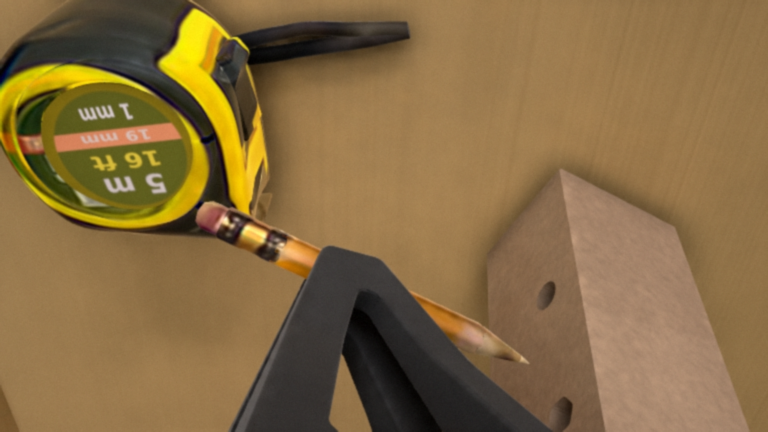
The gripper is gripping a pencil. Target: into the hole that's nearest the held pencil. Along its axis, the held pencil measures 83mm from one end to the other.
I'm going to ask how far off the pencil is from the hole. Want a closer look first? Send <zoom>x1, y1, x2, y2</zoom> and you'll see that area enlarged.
<zoom>400, 212, 620, 432</zoom>
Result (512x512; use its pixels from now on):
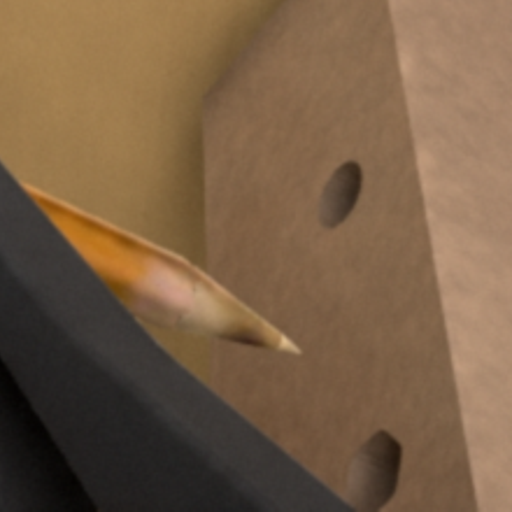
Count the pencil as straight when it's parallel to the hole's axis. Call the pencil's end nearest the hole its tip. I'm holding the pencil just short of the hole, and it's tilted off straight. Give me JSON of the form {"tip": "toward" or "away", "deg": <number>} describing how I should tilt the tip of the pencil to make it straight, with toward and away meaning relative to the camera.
{"tip": "away", "deg": 2}
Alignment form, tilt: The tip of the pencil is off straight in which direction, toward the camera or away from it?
The tip is off straight by 2° toward the camera.
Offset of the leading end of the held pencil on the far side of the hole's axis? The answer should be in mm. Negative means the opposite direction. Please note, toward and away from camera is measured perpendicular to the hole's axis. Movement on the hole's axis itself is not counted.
+4
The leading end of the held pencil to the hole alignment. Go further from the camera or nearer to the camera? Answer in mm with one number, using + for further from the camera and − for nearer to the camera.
-4
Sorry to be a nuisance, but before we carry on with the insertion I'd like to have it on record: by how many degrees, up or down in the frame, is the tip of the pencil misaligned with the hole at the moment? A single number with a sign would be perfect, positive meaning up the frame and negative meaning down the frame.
-2°
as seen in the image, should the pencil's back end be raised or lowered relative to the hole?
it should be lowered.
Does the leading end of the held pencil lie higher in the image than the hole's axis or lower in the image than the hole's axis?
higher
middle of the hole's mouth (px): (372,474)
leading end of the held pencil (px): (303,353)
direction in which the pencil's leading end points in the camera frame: [0.88, 0.44, 0.18]
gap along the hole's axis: 10 mm
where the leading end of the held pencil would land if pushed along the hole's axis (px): (383,388)
